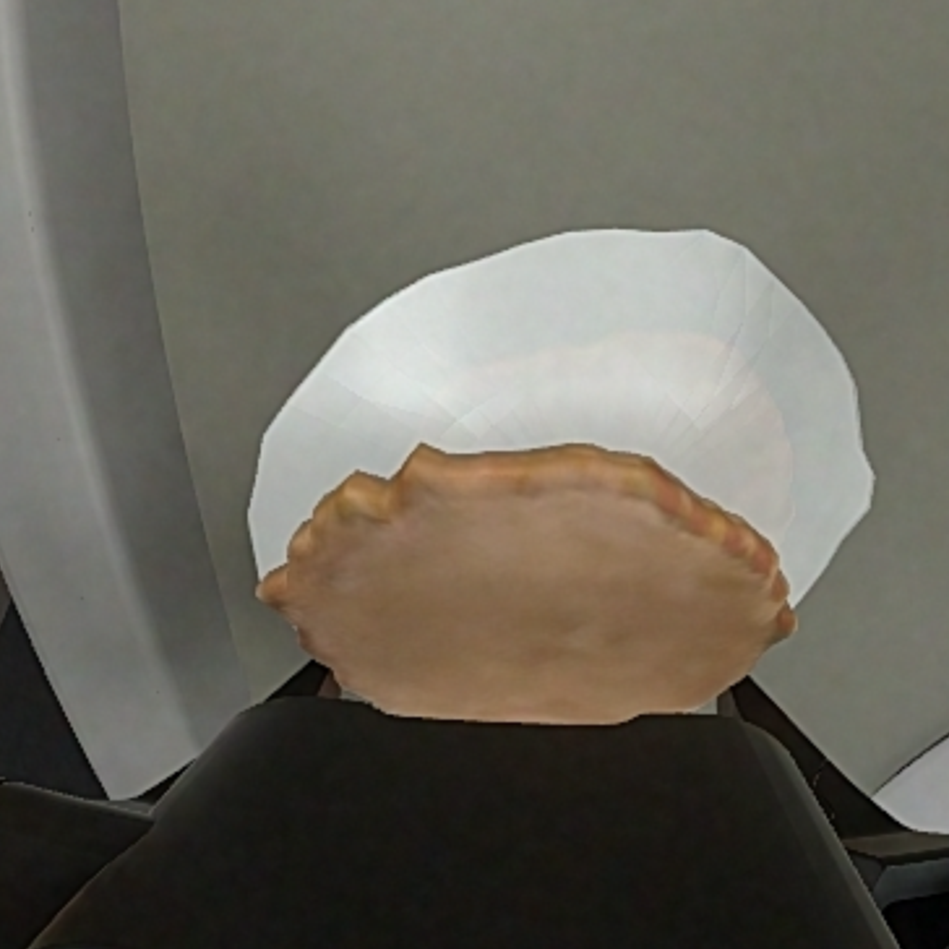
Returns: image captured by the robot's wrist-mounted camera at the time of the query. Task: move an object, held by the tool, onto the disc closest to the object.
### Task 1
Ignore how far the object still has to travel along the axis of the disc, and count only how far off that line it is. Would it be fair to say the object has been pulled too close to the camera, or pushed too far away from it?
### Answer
pulled

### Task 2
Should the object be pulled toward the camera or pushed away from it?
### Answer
pushed

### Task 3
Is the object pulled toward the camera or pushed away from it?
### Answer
pulled

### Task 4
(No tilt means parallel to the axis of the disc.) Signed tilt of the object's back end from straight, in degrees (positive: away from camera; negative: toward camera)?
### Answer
+13°

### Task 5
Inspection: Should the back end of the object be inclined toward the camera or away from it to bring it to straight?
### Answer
The back end should be inclined 13° toward the camera.

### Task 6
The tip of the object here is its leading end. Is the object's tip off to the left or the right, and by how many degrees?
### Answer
The right, 17°

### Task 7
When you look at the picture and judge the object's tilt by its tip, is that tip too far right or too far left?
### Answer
The tip is too far right.

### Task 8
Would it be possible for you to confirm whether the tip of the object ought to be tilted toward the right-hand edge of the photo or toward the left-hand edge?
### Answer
It ought to be tilted toward the left-hand edge.

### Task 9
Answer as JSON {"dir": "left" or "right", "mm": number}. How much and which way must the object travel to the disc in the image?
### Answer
{"dir": "right", "mm": 15.7}

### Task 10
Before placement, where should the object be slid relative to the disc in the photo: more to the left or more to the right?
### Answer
It should be slid more to the right.
